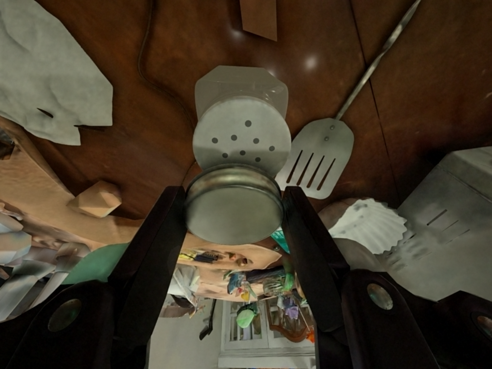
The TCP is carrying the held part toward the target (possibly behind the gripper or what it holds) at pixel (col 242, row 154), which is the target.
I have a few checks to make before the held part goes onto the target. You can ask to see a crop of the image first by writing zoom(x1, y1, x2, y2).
zoom(150, 40, 410, 300)
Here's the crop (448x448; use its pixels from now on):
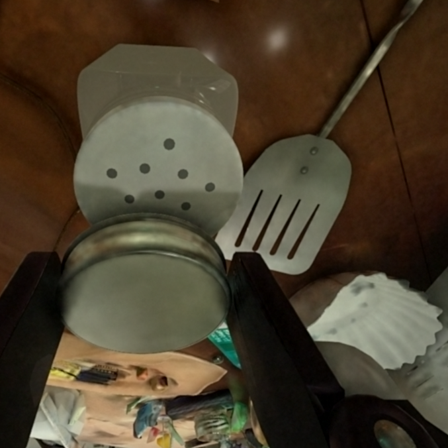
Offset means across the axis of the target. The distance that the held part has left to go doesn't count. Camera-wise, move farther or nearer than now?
Nearer
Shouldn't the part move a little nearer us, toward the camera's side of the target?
Yes
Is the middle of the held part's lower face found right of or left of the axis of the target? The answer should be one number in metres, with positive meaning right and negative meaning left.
-0.0036
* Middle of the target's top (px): [159, 196]
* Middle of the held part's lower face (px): [145, 279]
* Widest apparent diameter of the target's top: 172 px
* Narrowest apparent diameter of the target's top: 153 px
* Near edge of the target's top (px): [161, 101]
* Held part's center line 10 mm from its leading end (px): [145, 310]
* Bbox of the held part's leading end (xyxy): [61, 211, 225, 323]
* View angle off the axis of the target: 30.9 degrees
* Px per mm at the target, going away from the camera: 3.8
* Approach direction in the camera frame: [-0.04, -0.68, 0.74]
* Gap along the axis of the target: 0.0054 m
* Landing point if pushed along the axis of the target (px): [146, 265]
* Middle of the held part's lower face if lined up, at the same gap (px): [160, 209]
